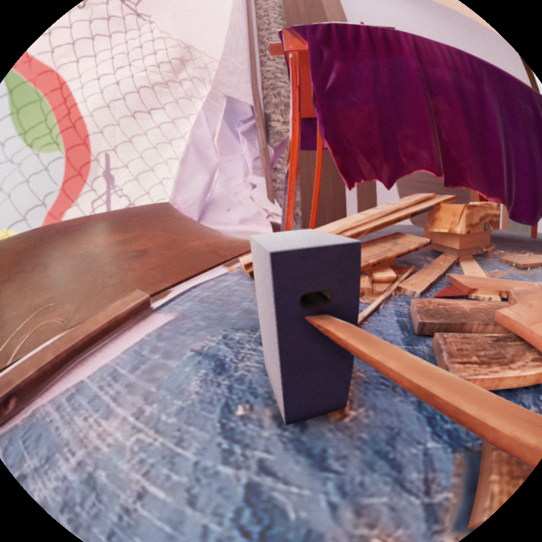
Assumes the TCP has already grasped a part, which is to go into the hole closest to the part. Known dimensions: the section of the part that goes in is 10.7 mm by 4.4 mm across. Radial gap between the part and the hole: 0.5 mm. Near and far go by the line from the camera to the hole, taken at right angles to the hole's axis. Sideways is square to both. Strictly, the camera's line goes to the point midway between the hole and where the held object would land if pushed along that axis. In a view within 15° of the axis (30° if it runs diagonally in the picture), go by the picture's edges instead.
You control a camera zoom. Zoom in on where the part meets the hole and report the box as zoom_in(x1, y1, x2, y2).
zoom_in(280, 260, 410, 390)
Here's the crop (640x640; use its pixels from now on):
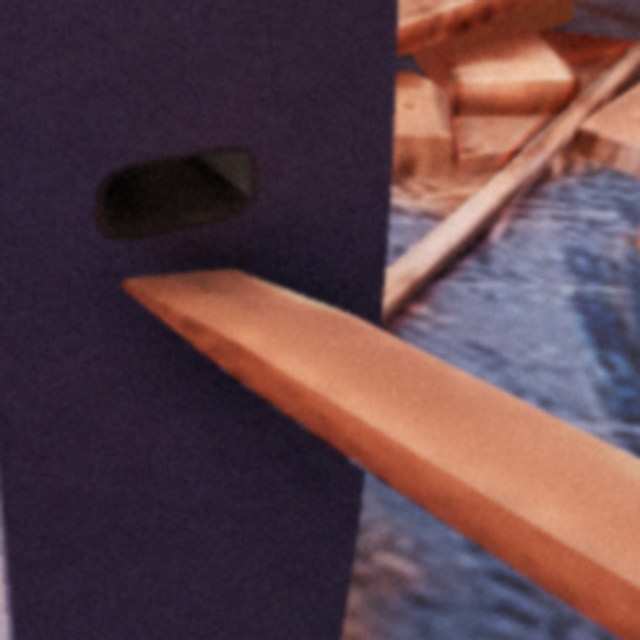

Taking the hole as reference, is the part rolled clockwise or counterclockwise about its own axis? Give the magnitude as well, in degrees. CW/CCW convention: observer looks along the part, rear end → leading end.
12° clockwise

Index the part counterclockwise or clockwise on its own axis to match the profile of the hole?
Counterclockwise

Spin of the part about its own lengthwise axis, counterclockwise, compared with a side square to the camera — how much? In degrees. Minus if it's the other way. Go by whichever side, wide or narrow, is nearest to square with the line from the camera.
30

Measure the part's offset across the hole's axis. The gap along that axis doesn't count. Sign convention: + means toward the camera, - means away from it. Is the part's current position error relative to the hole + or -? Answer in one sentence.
The error is -.

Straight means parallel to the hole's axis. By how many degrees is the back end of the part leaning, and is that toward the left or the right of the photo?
10°, toward the right.

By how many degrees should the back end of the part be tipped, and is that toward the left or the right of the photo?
10°, toward the left.

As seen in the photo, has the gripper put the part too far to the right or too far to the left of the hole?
It has put it too far to the left.

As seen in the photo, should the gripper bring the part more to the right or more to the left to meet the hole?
It should bring it more to the right.

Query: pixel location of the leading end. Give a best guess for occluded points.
[180, 278]

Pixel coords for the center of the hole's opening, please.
[178, 193]

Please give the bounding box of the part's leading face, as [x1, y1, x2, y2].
[120, 267, 237, 289]

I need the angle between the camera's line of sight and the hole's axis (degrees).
33

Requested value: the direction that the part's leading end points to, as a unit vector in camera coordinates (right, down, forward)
[-0.37, -0.17, 0.91]

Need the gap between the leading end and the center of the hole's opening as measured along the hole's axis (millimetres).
2.0

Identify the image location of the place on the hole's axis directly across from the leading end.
[189, 203]

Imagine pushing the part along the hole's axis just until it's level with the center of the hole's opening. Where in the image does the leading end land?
[170, 266]

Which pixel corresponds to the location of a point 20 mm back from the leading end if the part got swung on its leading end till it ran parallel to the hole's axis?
[309, 419]

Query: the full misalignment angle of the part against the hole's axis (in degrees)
10
